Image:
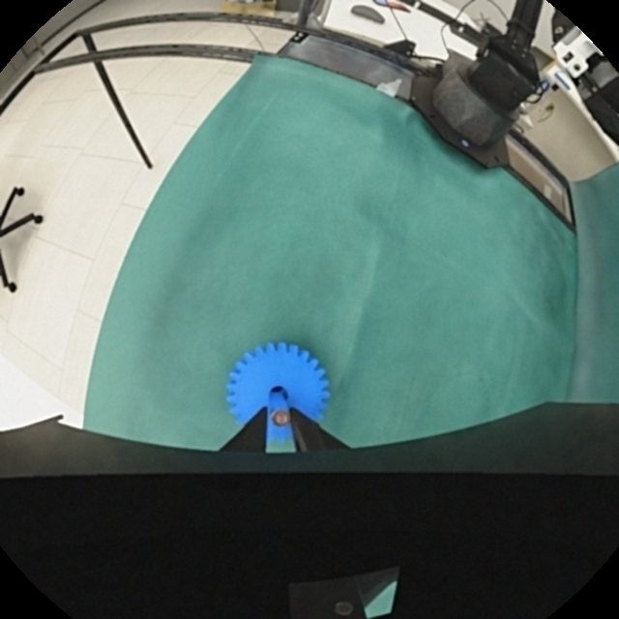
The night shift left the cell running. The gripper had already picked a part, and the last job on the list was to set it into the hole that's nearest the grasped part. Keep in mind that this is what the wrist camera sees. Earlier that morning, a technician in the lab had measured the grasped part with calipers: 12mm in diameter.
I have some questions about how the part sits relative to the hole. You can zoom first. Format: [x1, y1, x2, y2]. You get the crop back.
[240, 350, 340, 450]
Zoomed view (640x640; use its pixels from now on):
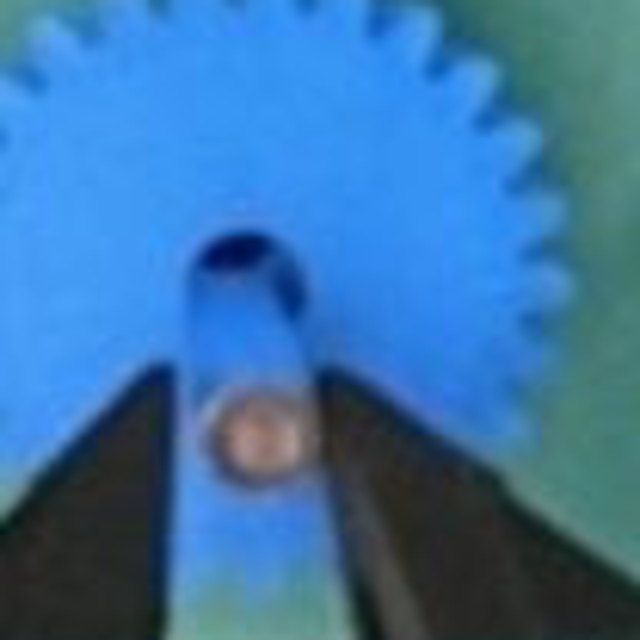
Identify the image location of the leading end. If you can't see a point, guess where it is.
(232,317)
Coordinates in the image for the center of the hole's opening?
(246,287)
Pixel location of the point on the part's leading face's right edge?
(281,316)
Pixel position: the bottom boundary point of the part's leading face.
(232,365)
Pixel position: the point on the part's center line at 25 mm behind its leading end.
(245,371)
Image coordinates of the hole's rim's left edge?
(190,288)
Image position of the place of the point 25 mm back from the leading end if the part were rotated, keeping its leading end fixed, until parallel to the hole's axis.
(244,366)
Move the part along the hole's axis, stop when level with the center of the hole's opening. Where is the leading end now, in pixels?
(231,315)
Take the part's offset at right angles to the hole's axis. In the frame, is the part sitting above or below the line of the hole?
Below
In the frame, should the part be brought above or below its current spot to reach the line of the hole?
Above
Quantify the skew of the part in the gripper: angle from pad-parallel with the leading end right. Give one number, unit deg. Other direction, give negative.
-2
